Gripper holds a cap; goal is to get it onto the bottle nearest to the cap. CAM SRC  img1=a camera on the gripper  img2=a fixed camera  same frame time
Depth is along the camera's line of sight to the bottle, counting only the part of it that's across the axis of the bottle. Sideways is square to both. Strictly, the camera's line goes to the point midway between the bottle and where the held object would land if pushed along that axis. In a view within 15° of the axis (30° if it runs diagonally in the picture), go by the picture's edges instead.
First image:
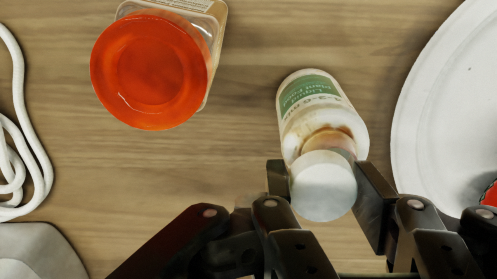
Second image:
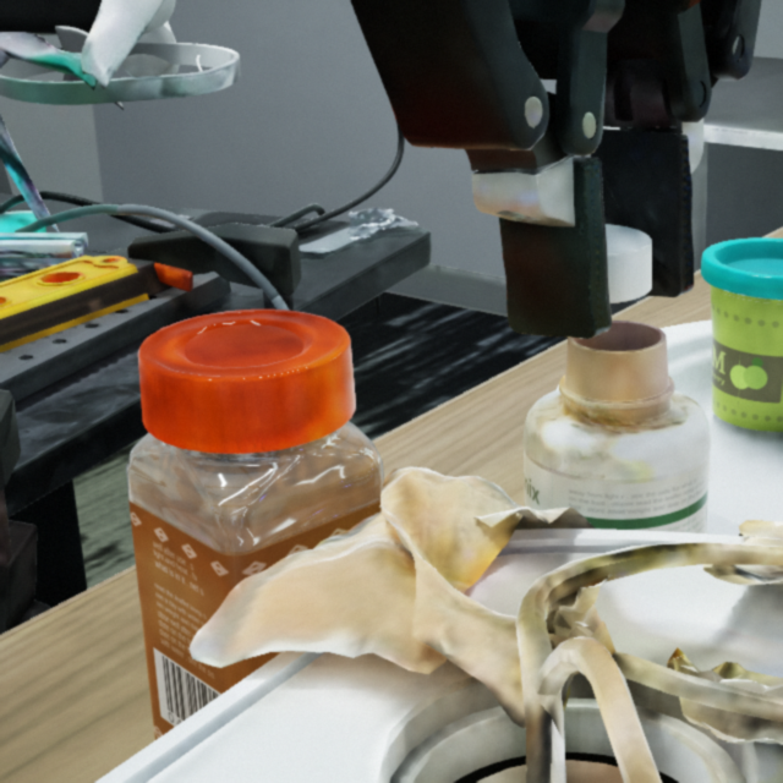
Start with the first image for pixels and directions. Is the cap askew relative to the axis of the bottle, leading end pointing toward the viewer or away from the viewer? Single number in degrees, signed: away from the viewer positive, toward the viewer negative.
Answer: -1.0
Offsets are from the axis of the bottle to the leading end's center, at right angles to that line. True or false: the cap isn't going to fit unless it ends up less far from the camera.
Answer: False
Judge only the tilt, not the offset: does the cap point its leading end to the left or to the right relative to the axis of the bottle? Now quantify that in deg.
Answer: 1.1° left
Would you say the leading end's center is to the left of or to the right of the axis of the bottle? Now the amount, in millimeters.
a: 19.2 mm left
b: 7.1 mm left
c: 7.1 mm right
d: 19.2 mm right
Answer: b
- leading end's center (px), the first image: [318, 179]
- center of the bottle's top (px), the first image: [333, 168]
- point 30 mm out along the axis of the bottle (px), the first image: [347, 206]
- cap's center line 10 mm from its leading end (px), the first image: [323, 192]
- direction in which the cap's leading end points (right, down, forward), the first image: [-0.01, -0.42, 0.91]
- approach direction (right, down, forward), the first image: [0.01, -0.41, 0.91]
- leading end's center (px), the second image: [589, 288]
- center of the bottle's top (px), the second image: [617, 335]
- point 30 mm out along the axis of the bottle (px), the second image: [618, 206]
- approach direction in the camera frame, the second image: [0.04, 0.93, 0.36]
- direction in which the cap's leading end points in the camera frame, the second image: [0.02, 0.94, 0.35]
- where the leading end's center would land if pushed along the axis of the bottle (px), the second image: [588, 344]
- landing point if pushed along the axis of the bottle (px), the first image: [314, 163]
